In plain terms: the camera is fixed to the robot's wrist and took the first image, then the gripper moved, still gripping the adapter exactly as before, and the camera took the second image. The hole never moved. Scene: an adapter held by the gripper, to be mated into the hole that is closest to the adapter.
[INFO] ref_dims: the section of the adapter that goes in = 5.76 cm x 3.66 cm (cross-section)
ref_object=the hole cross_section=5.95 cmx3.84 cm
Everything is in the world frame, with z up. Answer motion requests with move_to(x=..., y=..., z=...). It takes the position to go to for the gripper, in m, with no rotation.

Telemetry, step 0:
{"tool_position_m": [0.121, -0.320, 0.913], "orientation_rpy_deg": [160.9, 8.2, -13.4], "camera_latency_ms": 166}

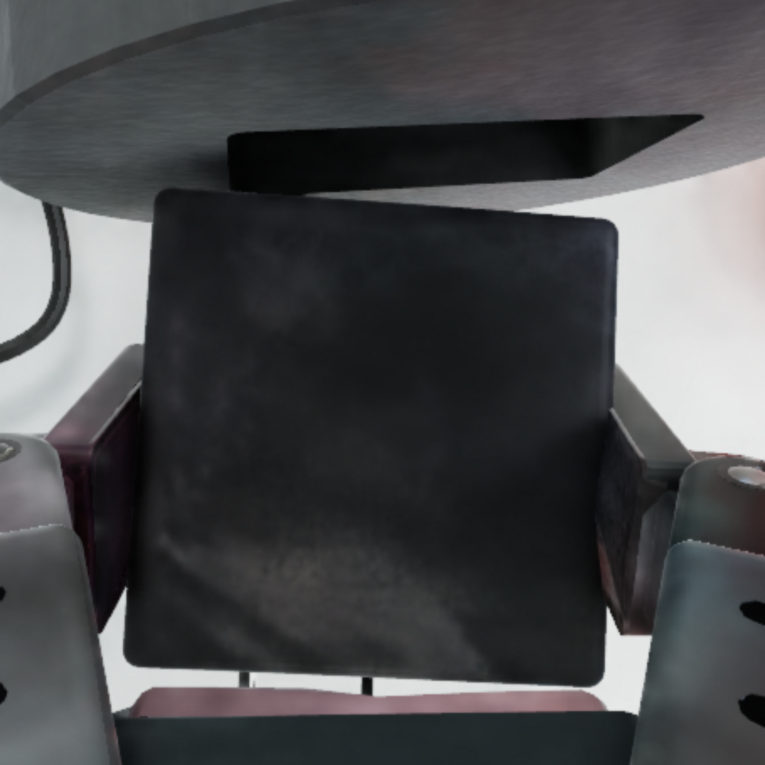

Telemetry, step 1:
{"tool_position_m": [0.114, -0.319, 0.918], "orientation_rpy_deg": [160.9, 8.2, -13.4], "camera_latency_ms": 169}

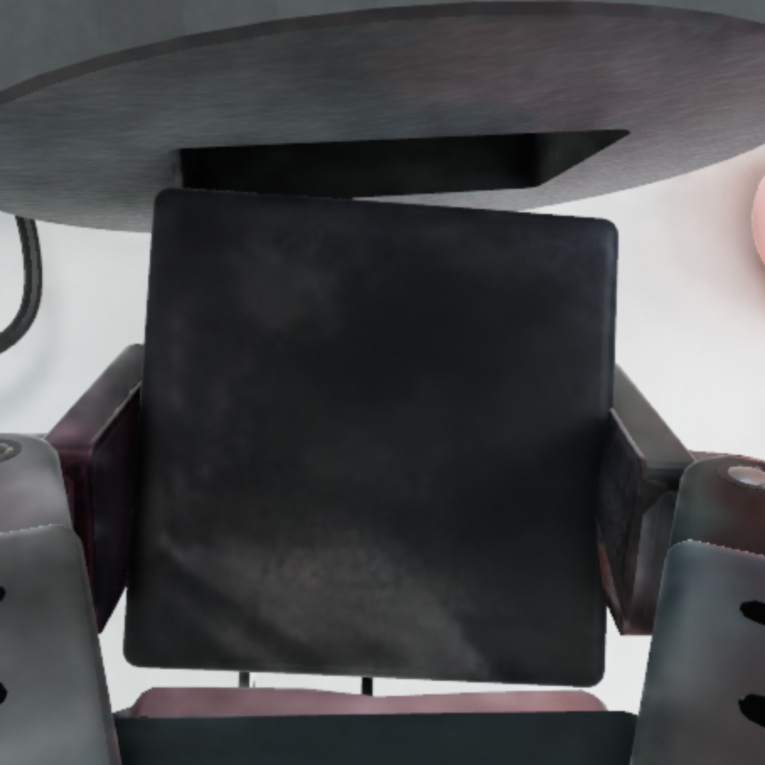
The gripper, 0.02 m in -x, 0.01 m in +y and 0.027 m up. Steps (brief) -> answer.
Now at [0.114, -0.319, 0.918]
Move by [-0.020, 0.010, 0.027]
x: 0.114 - 0.020 = 0.094
y: -0.319 + 0.010 = -0.309
z: 0.918 + 0.027 = 0.945
Final answer: move_to(x=0.094, y=-0.309, z=0.945)
